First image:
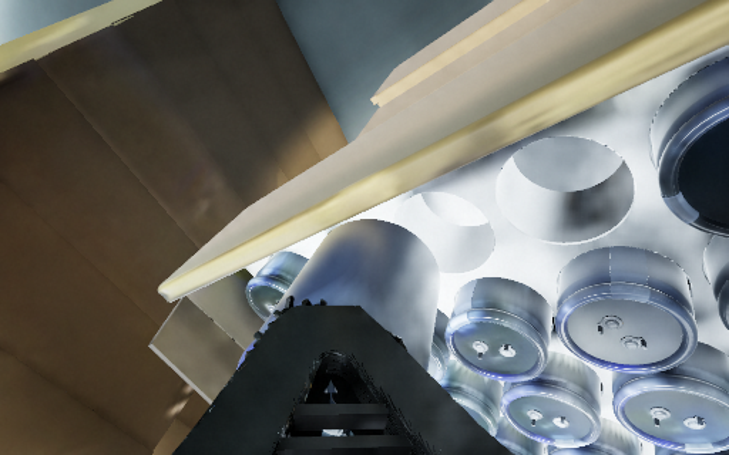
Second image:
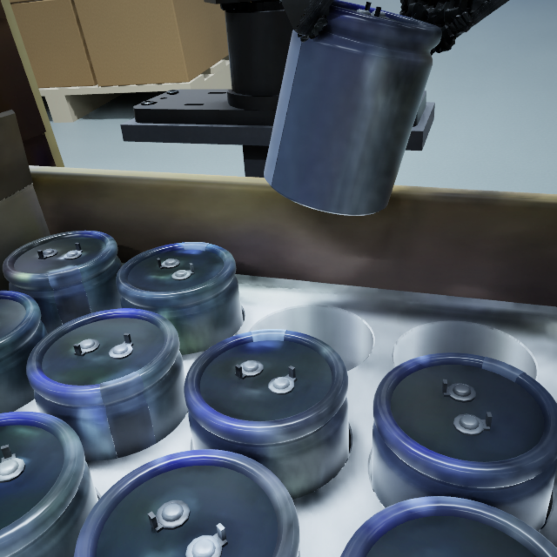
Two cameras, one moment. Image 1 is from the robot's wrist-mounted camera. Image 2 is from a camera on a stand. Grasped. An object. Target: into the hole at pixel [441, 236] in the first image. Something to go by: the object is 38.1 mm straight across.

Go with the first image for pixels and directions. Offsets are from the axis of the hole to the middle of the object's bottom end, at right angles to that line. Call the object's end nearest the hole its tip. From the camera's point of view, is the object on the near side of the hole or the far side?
The near side.

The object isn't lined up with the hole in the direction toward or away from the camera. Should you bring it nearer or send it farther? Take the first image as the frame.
Farther

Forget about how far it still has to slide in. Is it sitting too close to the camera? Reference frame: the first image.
Yes

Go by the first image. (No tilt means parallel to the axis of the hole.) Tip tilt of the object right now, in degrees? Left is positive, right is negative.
+5°

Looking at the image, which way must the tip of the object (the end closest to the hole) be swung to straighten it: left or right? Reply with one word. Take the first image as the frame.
right

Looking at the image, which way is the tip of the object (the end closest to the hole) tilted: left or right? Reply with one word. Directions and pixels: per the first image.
left

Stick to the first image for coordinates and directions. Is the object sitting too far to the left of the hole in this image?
Yes

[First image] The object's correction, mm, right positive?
14 mm

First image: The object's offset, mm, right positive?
-14 mm

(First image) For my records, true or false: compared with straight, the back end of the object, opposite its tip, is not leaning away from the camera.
True
